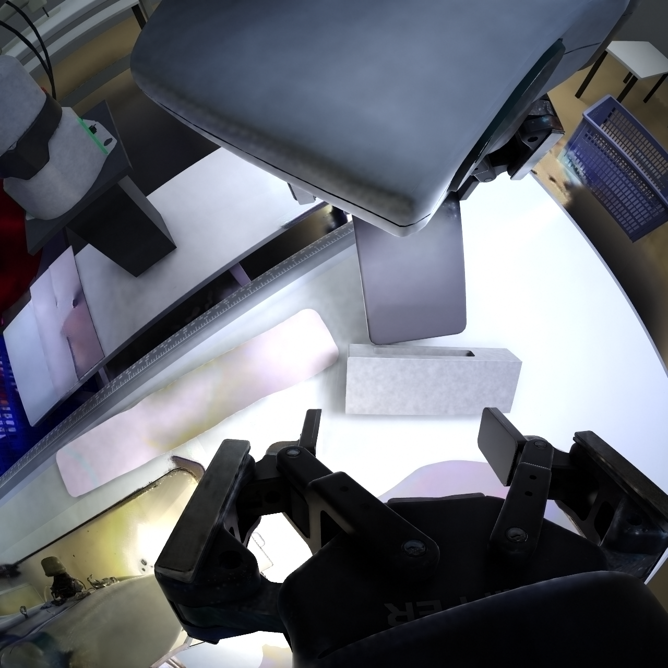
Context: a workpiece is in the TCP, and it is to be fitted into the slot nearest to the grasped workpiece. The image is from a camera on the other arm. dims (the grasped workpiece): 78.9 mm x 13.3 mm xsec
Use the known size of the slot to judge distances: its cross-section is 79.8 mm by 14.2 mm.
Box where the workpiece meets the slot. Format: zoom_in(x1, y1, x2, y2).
zoom_in(310, 220, 520, 430)
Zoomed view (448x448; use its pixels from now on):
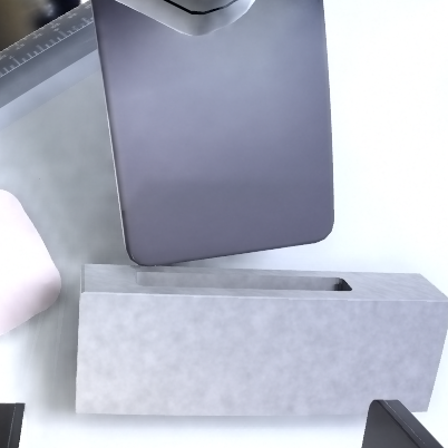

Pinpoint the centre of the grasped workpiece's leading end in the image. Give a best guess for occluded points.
(231, 250)

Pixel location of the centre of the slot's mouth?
(245, 281)

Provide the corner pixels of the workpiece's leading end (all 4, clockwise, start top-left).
(135, 256), (316, 231), (327, 243), (138, 270)

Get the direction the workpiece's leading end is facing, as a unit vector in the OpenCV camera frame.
[0.15, 0.92, 0.37]

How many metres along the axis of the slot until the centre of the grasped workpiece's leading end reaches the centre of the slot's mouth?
0.007 m

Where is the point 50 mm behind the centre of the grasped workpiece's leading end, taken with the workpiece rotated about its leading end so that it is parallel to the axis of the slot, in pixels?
(243, 116)

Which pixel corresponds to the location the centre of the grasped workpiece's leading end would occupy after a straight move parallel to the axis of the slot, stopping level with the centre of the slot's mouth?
(229, 267)

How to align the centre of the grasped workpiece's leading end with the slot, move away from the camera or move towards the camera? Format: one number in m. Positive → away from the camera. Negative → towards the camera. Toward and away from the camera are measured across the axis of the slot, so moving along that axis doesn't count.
-0.014

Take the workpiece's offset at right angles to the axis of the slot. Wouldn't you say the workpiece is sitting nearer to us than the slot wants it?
No

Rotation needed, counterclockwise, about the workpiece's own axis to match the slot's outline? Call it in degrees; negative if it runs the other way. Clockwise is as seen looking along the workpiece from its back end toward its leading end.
-1

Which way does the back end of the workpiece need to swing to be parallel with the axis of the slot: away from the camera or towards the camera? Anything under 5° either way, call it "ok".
away

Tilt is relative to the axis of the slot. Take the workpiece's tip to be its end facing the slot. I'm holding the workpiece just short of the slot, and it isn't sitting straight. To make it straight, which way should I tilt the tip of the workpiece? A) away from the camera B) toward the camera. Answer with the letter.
B
